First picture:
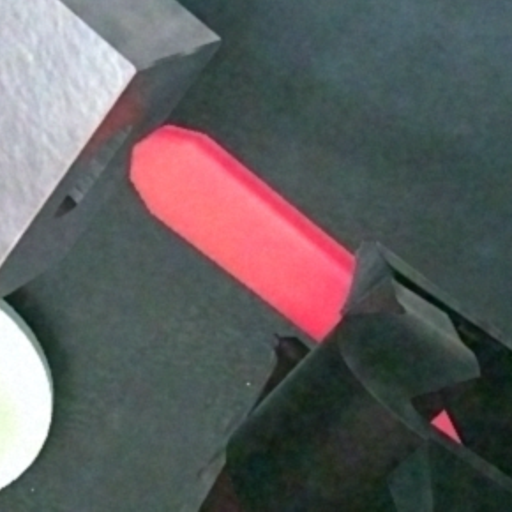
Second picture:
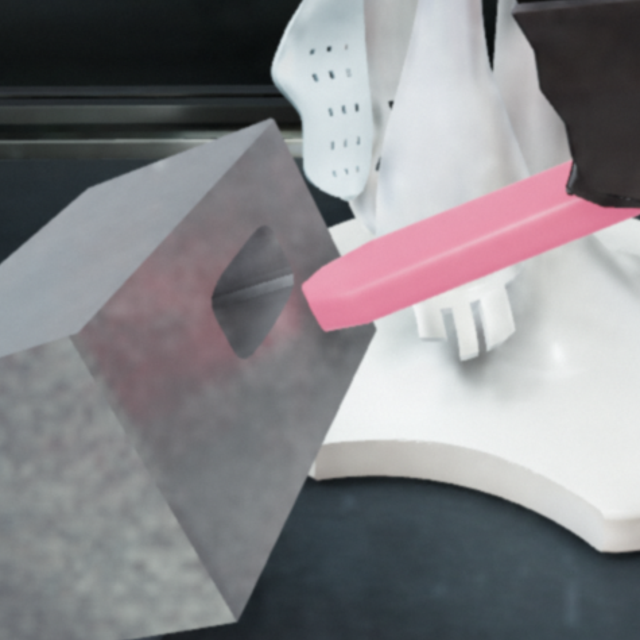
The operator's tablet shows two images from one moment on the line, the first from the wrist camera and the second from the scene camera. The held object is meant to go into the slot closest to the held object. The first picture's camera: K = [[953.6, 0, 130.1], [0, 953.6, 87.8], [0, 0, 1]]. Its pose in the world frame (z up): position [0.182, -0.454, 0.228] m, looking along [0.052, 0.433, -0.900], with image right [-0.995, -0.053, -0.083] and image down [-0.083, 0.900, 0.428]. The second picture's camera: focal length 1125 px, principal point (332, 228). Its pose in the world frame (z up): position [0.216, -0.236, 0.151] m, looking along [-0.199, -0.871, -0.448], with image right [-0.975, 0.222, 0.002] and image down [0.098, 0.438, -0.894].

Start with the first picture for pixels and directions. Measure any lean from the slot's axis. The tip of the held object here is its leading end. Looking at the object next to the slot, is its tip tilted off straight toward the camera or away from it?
Its tip is tilted off away from the camera.
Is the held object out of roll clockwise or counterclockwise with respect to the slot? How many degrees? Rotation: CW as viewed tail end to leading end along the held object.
0 deg
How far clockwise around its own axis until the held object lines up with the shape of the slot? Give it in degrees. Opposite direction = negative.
0
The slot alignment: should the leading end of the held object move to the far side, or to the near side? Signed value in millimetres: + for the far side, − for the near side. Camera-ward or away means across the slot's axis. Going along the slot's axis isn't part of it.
-2
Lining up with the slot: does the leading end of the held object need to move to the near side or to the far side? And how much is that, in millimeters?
2 mm to the near side
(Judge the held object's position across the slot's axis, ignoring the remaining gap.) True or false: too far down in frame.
False
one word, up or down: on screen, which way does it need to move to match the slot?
down
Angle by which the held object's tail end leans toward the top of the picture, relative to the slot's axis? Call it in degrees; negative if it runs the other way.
1
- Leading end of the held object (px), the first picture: (142, 141)
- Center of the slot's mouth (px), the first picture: (92, 172)
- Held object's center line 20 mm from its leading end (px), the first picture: (223, 212)
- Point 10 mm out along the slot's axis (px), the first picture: (131, 209)
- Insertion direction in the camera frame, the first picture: [-0.72, -0.64, 0.25]
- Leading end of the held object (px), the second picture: (313, 300)
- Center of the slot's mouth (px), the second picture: (255, 289)
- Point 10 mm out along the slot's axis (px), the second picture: (320, 269)
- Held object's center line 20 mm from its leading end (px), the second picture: (442, 253)
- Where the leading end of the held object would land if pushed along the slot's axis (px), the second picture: (297, 305)
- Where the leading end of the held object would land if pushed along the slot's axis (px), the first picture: (132, 132)
